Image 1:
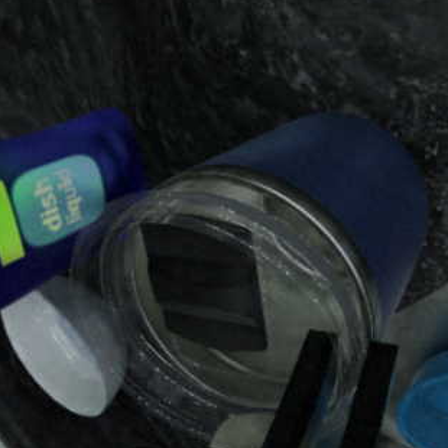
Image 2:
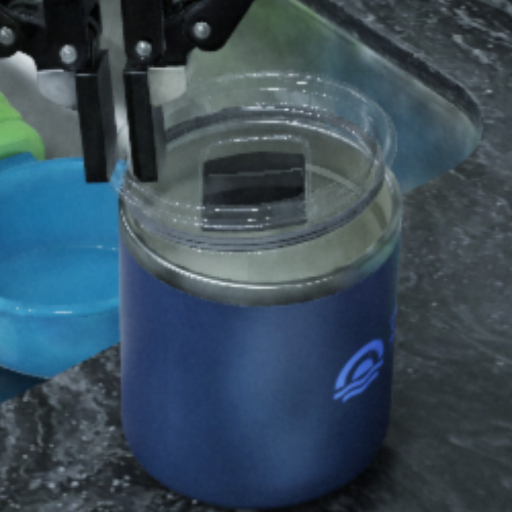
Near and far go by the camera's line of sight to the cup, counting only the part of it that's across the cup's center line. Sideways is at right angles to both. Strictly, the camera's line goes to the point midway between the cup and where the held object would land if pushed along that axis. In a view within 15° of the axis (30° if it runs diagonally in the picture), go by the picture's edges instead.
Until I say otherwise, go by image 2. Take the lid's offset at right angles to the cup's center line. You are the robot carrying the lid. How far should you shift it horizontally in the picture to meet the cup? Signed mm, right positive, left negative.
+2 mm
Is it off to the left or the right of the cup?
left
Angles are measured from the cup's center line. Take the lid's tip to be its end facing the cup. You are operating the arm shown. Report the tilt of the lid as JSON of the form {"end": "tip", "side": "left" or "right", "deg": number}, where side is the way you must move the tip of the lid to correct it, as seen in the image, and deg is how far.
{"end": "tip", "side": "left", "deg": 6}
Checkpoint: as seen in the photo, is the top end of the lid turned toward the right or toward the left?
left
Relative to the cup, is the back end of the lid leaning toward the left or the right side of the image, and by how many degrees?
Toward the left side, 6 degrees
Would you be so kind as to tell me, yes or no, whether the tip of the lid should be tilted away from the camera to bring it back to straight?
Yes
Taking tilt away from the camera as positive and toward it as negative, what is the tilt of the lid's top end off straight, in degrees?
+5°
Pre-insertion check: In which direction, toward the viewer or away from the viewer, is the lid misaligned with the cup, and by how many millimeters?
Toward the viewer, 4 mm
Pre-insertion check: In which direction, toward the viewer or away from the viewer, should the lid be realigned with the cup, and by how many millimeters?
Away from the viewer, 4 mm
